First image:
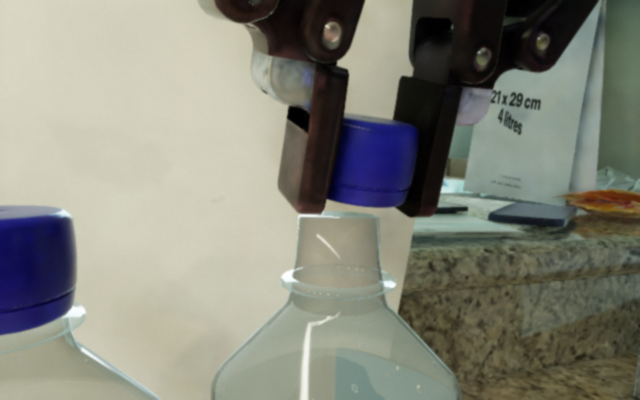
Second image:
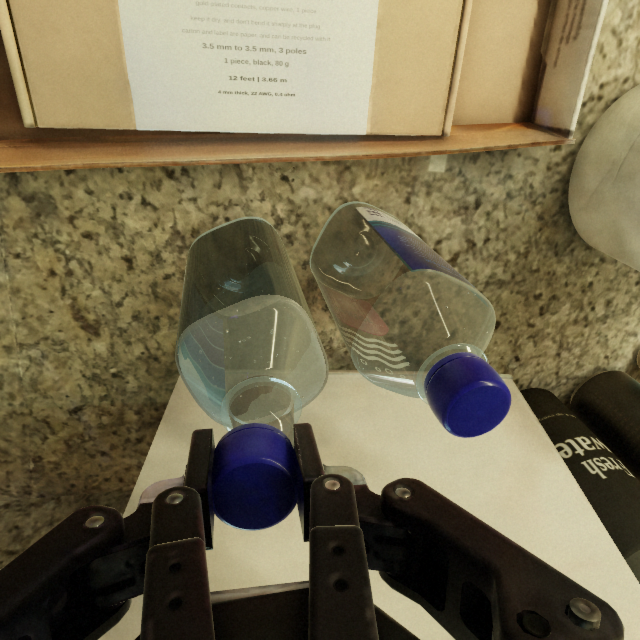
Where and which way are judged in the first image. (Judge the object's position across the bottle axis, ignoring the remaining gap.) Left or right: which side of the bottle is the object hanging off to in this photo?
right
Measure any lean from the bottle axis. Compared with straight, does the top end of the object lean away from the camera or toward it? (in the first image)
toward
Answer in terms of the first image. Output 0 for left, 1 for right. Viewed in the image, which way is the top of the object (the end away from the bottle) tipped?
1
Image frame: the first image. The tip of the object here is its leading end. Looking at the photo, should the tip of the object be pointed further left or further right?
It should be pointed further right.
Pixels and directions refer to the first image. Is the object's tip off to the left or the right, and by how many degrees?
The left, 7°
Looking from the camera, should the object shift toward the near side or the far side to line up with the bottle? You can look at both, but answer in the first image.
Near side
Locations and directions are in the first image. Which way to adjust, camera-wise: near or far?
Near.
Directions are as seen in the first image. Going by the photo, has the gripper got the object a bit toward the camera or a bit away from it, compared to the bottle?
A bit away from the camera, 2.2 mm.
